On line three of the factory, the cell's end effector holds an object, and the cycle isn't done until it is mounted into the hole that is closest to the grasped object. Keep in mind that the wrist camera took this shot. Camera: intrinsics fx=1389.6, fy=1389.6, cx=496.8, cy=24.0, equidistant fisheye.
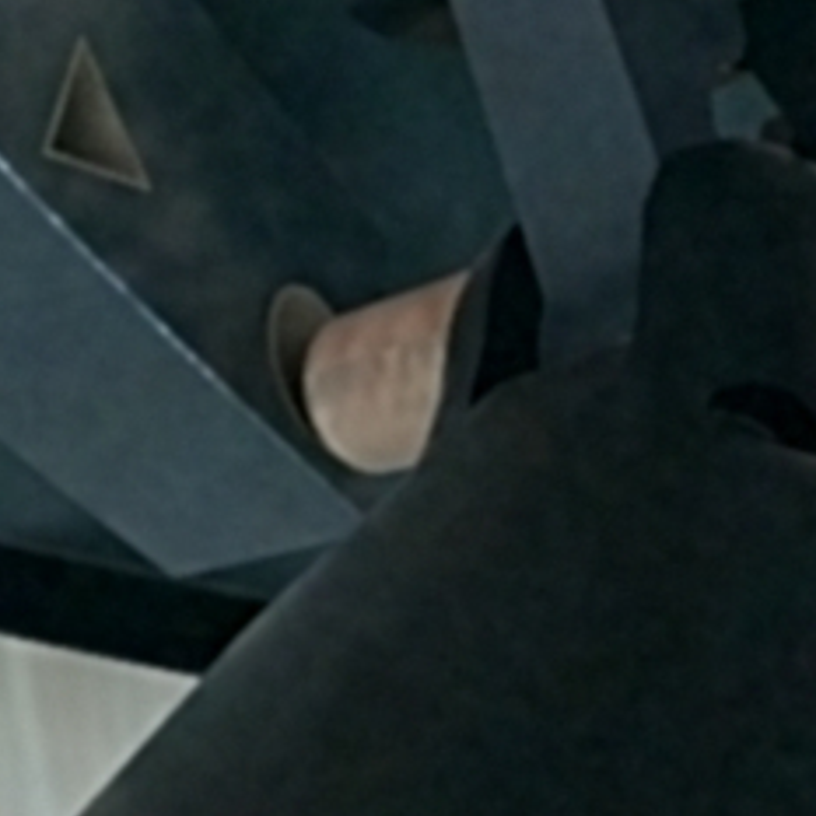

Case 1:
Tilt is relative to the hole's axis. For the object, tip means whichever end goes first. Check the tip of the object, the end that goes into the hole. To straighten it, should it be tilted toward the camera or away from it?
Toward the camera
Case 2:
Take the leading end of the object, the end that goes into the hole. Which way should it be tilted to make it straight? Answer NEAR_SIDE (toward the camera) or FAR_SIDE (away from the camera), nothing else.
NEAR_SIDE
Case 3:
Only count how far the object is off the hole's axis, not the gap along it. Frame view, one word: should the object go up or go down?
up
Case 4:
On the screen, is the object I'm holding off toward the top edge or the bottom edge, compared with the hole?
bottom
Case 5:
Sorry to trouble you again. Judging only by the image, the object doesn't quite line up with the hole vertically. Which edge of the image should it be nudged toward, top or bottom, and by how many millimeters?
Top, 7 mm
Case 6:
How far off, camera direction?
15 mm too close to the camera.
